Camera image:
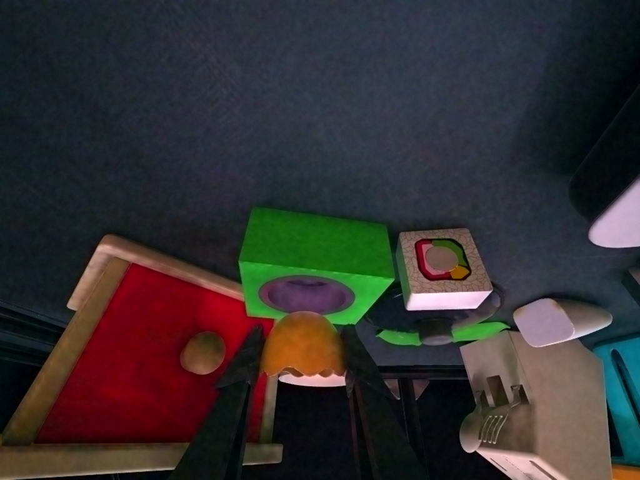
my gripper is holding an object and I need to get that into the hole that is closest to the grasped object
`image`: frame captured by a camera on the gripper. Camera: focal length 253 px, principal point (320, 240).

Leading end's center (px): (305, 312)
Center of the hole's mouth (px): (306, 298)
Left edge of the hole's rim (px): (267, 296)
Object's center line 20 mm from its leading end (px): (303, 352)
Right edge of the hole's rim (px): (345, 300)
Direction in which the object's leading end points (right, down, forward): [0.01, -0.87, 0.49]
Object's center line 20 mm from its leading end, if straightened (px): (302, 351)
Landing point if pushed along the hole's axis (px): (305, 300)
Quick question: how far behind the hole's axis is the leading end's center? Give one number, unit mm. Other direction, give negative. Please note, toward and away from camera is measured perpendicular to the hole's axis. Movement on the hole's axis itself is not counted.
3
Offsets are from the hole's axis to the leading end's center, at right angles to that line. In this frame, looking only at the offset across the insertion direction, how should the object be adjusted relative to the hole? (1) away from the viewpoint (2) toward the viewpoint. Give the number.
2
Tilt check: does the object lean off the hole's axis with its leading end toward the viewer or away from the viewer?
Toward
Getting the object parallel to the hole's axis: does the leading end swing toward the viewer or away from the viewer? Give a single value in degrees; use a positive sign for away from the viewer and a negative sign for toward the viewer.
7
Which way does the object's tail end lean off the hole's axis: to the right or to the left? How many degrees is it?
1 degree right
